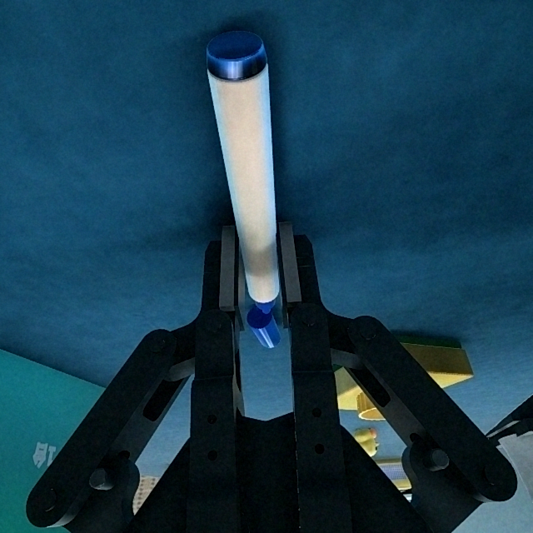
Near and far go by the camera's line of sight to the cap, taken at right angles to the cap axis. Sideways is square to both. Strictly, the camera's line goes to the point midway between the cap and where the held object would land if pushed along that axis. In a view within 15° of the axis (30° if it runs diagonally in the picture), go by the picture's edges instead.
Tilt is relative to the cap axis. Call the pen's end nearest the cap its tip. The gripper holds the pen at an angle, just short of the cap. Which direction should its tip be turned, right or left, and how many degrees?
Right, 8.4 degrees
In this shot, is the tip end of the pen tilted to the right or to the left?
It's tilted to the left.
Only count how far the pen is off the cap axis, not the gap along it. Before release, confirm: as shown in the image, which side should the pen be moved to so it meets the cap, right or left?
Left
